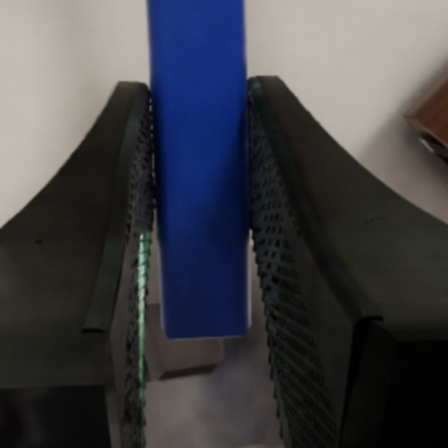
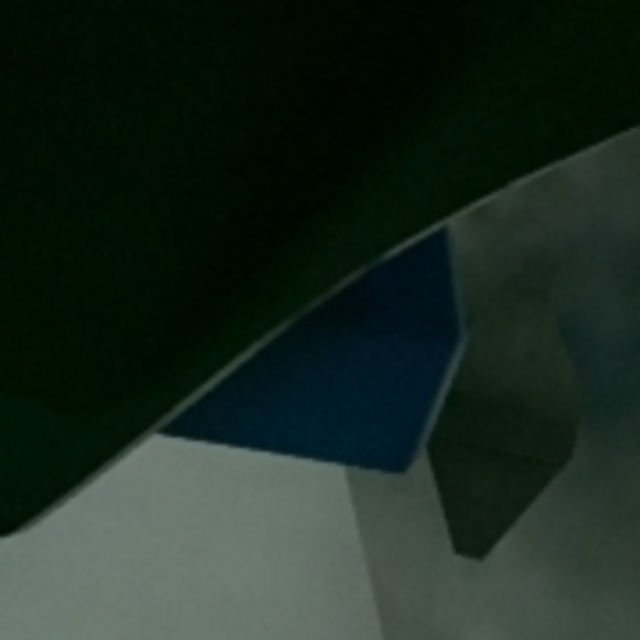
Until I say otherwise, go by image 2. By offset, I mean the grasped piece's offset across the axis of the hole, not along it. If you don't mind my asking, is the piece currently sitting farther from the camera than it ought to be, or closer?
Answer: farther
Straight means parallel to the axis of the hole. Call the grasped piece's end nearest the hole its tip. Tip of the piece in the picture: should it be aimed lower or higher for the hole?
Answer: lower
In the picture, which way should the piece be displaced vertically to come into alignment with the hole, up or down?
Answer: Down
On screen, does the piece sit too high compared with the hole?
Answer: Yes
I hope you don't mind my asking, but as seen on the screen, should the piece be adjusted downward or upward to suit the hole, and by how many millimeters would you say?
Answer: Downward, 3.8 mm
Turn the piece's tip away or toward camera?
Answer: away
